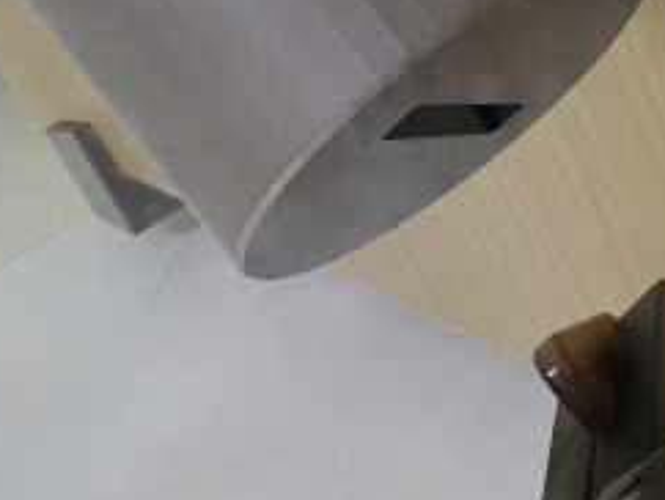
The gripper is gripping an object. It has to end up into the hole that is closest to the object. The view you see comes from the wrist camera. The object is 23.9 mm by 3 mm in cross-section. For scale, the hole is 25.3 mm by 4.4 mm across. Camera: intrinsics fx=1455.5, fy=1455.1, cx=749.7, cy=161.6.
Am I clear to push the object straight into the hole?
Not yet. Turn the object 4° counterclockwise, as seen from its back end. Move the object 4.0 mm right and 0.8 mm toward the camera. Then slide it straight in.
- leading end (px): [569, 328]
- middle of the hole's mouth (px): [458, 120]
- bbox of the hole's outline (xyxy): [377, 103, 525, 140]
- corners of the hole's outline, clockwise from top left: [377, 140], [416, 105], [525, 103], [493, 132]
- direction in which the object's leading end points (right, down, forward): [-0.65, -0.75, 0.09]
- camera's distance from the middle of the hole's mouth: 13.1 cm
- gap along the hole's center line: 20.5 mm
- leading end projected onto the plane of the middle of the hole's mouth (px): [423, 150]
